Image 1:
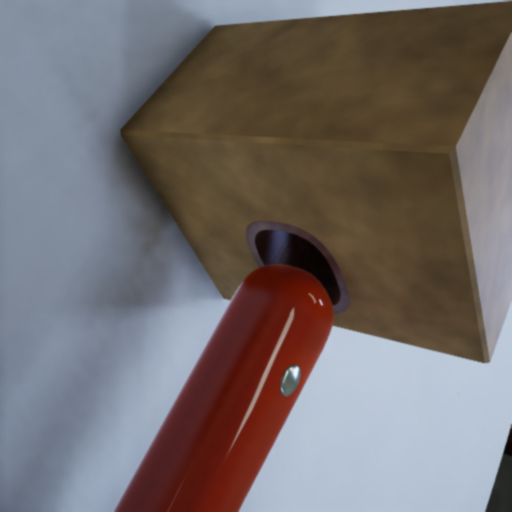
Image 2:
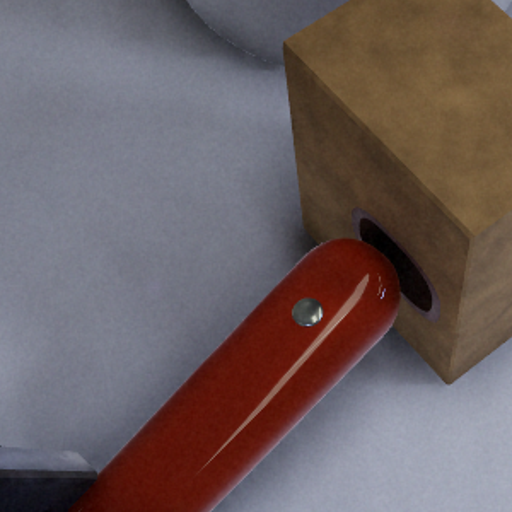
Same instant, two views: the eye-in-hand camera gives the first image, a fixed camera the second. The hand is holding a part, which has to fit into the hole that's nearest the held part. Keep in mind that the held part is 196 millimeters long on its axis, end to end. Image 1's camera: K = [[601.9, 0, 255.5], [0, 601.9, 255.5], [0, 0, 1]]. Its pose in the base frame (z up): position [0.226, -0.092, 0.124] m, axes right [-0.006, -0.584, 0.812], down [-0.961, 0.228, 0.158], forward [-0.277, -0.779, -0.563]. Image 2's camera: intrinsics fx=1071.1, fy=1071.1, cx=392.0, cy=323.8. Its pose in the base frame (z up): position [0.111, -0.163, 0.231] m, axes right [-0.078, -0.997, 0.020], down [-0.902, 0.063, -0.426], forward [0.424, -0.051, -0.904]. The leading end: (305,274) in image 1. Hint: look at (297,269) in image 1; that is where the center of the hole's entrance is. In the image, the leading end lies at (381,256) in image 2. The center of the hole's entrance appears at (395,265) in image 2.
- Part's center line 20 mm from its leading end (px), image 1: (245,384)
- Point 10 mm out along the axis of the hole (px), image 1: (269,317)
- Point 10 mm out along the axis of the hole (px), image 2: (347,299)
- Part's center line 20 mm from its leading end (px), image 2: (298,343)
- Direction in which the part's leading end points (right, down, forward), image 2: [0.66, -0.71, 0.26]
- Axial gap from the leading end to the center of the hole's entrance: 0.17 cm
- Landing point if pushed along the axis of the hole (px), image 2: (389,250)
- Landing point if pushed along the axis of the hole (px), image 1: (310,267)
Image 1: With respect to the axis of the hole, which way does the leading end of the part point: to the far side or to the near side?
Near side
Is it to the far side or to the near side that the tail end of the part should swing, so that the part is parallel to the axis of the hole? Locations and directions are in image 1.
Near side
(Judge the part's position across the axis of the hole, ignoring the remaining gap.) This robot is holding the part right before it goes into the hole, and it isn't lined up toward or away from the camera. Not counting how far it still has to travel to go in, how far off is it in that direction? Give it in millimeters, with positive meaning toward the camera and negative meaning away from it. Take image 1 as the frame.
+2.8 mm
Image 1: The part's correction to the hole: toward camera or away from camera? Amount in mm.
Away from camera, 2.8 mm.
